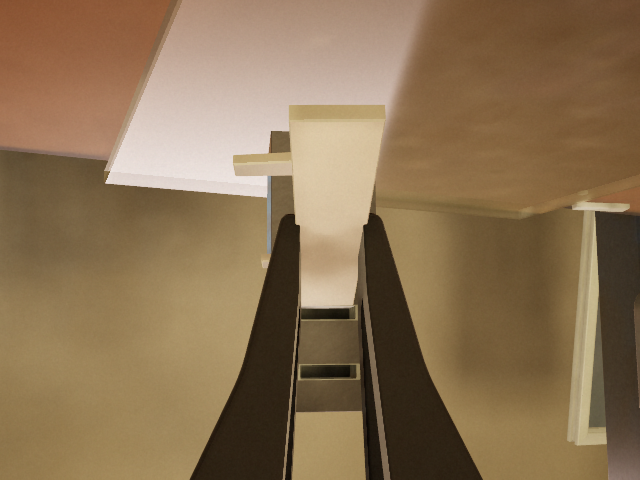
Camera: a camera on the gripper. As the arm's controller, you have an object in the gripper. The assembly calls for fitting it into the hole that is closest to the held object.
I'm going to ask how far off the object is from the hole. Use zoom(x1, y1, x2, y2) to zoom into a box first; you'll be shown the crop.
zoom(250, 190, 390, 330)
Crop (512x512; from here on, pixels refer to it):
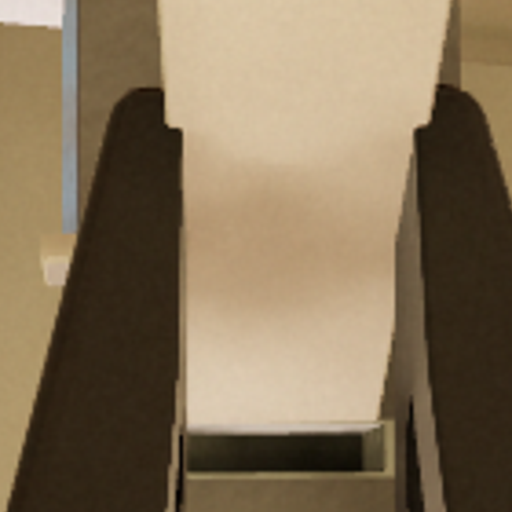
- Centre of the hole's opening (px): (284, 448)
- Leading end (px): (281, 405)
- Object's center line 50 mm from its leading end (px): (287, 104)
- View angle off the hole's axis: 7°
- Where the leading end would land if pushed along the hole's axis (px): (279, 406)
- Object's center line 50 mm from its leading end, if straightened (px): (396, 332)

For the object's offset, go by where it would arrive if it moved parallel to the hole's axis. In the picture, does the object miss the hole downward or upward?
It misses upward in the picture.

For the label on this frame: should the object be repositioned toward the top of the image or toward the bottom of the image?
Bottom

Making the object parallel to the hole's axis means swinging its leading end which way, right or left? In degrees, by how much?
Left, 6°

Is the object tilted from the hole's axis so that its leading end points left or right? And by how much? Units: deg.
Right, 6°

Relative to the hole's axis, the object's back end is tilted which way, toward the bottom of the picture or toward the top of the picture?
Up

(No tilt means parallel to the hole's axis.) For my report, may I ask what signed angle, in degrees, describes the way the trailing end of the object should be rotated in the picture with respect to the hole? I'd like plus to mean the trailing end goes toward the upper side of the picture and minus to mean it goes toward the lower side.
-13°
